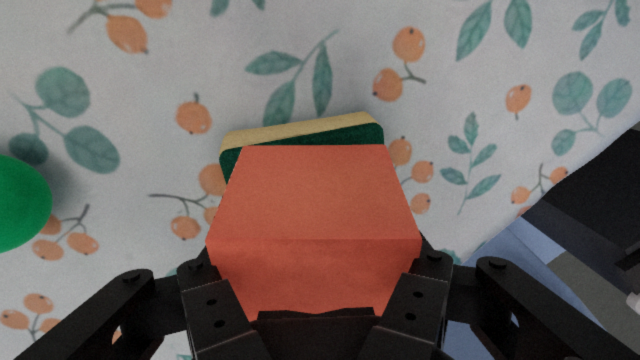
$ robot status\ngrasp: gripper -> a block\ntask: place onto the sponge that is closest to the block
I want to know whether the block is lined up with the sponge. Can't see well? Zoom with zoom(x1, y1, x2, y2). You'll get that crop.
zoom(100, 20, 440, 360)
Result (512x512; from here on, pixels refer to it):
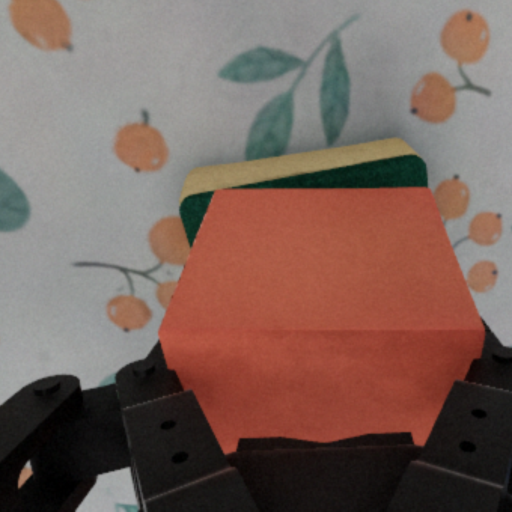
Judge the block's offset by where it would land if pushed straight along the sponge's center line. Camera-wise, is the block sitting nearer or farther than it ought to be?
nearer
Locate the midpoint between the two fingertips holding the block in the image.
(325, 328)
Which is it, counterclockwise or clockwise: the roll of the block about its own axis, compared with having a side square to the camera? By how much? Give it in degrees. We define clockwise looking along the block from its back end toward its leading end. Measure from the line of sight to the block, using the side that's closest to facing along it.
clockwise, 0.6°
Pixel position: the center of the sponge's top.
(316, 249)
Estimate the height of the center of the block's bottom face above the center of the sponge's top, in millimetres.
36 mm
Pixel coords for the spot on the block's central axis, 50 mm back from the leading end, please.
(327, 377)
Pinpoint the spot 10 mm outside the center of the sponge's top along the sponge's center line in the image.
(318, 259)
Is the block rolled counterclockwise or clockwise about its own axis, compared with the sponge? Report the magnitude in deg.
clockwise, 7.8°
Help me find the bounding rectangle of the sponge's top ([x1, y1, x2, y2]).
[174, 154, 436, 334]
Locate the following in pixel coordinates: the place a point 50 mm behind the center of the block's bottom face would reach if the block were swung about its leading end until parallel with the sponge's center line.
(345, 356)
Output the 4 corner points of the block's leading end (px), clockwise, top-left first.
(214, 187), (432, 184), (413, 337), (237, 341)
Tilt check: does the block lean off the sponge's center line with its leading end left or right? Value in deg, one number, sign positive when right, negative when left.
7.3
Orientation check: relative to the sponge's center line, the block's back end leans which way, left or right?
left
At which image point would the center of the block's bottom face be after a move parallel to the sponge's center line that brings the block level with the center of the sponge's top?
(315, 232)
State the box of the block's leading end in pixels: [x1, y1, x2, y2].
[214, 184, 432, 341]
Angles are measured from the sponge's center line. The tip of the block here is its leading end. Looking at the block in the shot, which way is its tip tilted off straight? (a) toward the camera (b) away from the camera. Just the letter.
a
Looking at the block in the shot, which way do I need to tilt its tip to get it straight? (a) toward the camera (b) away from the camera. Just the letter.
b
